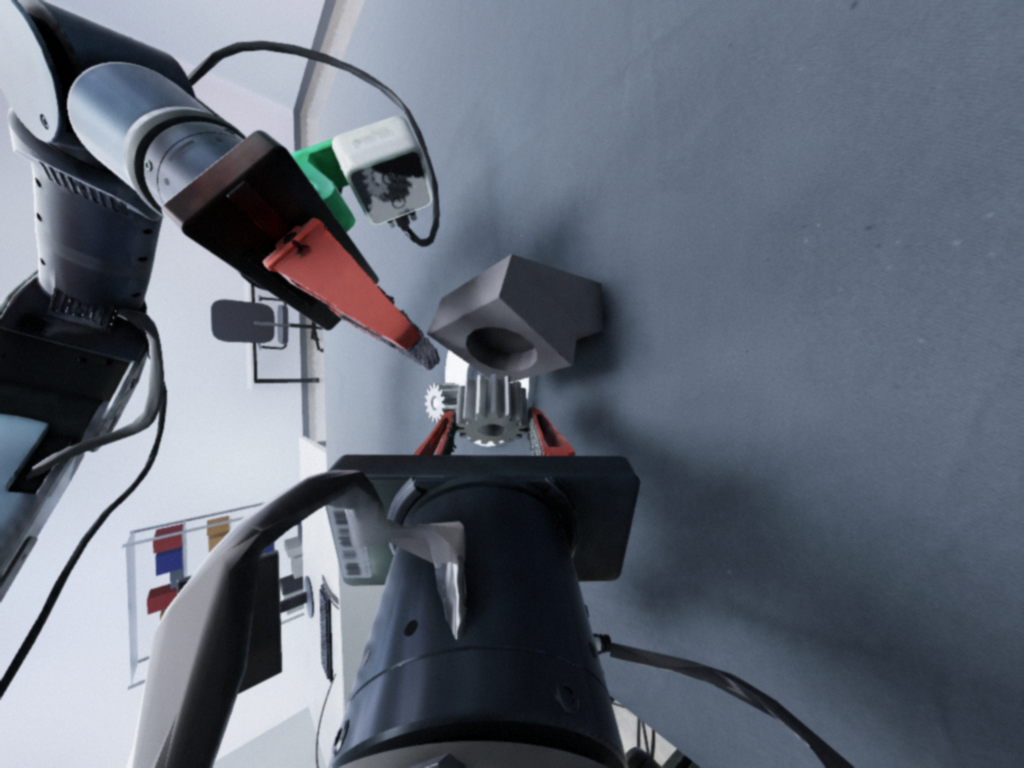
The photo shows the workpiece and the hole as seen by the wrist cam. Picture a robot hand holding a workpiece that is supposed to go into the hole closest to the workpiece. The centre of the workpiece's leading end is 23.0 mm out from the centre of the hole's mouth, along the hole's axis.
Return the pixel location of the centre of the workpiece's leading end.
[492, 393]
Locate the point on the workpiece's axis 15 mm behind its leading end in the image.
[492, 414]
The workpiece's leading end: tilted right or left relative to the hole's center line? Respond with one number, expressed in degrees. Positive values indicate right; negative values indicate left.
-12
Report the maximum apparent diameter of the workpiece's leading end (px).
68
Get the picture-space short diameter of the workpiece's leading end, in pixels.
36
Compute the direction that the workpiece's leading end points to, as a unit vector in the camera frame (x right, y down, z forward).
[-0.02, -0.83, 0.55]
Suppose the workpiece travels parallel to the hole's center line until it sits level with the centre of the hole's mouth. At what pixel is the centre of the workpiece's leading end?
[500, 362]
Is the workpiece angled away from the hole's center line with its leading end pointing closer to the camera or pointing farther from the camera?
Farther
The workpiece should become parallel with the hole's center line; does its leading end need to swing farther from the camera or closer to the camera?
Closer
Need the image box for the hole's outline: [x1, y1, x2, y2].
[465, 326, 536, 371]
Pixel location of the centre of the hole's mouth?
[501, 351]
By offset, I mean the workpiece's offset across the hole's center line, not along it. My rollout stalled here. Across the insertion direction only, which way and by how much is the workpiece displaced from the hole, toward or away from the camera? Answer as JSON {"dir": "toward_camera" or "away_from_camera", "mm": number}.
{"dir": "away_from_camera", "mm": 13}
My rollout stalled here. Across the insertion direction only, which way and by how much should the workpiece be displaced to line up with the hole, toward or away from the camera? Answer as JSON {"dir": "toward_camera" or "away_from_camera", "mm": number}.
{"dir": "toward_camera", "mm": 13}
